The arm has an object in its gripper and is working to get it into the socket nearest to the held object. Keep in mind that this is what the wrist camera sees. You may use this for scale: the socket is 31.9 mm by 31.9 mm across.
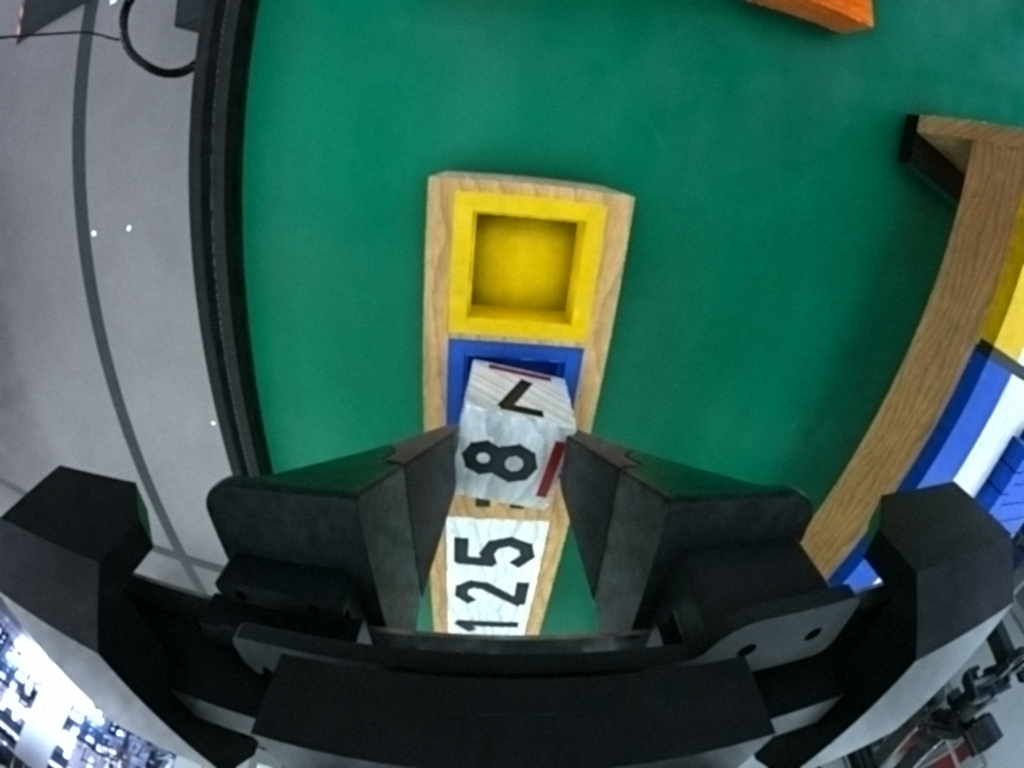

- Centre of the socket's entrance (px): (510, 401)
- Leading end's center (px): (508, 408)
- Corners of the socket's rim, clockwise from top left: (465, 355), (564, 362), (551, 442), (462, 437)
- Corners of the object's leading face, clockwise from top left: (473, 358), (565, 378), (540, 453), (456, 436)
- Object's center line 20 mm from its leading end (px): (508, 442)
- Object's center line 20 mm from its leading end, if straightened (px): (510, 445)
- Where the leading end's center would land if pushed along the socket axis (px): (508, 401)
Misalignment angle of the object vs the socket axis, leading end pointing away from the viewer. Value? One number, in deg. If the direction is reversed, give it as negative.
2.6
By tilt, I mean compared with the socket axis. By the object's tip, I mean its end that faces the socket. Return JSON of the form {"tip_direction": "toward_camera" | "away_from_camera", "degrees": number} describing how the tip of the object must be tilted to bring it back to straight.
{"tip_direction": "toward_camera", "degrees": 2.6}
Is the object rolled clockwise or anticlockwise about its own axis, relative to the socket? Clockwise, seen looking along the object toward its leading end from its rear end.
Clockwise
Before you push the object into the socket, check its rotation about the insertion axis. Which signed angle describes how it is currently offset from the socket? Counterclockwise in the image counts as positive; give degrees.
-8.8°
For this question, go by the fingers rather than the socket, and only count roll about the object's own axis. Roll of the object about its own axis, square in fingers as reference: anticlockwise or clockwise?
Clockwise
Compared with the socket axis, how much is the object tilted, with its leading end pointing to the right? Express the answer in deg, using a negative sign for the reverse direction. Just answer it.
1.2
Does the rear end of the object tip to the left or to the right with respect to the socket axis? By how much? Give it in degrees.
1.2° left
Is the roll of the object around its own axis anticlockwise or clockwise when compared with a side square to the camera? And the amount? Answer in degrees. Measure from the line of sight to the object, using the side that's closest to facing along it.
13.6° clockwise
